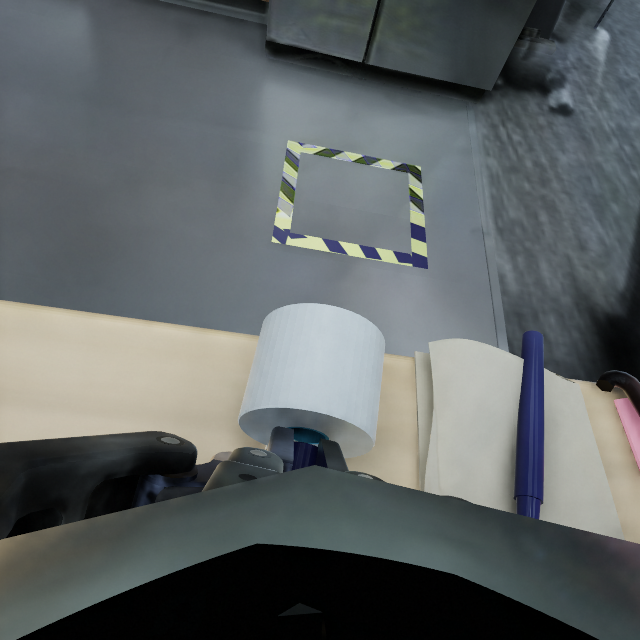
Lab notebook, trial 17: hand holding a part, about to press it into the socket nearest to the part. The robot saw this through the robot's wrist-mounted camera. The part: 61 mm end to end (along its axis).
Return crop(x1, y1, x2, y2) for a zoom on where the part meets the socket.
crop(250, 400, 350, 500)
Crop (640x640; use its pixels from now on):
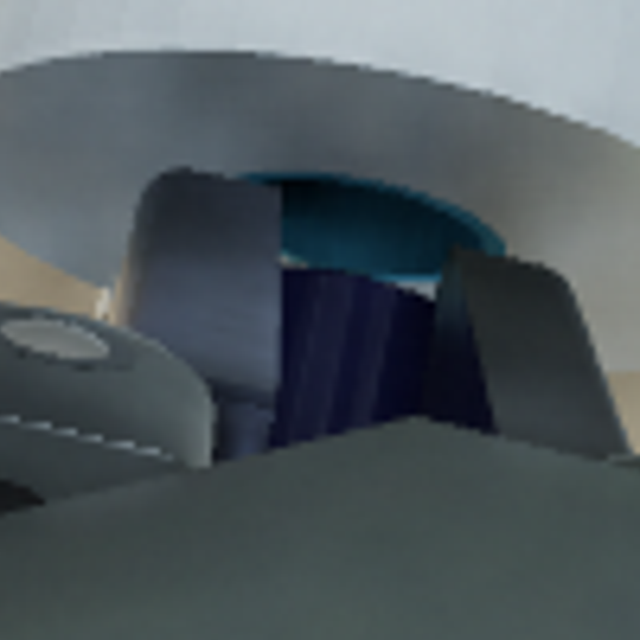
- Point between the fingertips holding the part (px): (308, 444)

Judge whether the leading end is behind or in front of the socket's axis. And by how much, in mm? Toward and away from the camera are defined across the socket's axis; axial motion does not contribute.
2.9 mm in front

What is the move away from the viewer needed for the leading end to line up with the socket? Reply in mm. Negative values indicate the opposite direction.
+2.9
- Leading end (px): (342, 304)
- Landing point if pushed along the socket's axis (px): (359, 209)
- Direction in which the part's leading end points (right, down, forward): [0.16, -0.85, 0.50]
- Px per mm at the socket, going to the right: 19.9

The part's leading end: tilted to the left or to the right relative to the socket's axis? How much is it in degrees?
0 degrees
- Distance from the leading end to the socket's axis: 2.9 mm
